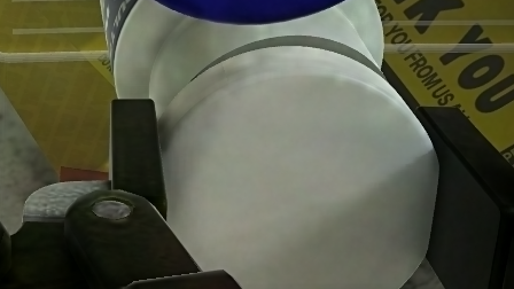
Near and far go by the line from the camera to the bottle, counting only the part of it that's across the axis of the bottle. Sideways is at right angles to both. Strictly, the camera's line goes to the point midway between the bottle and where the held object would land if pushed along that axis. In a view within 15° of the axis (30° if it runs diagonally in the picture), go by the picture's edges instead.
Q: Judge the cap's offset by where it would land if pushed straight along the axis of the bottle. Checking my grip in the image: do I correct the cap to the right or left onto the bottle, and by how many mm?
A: Right, 2.0 mm

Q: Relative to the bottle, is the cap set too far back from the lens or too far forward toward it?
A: Too far back from the lens, 2.3 mm.

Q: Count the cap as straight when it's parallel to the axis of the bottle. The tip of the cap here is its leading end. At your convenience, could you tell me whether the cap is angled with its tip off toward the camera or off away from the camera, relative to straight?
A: Away

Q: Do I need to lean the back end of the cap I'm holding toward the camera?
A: No.

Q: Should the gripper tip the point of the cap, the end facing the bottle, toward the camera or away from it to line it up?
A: Toward the camera
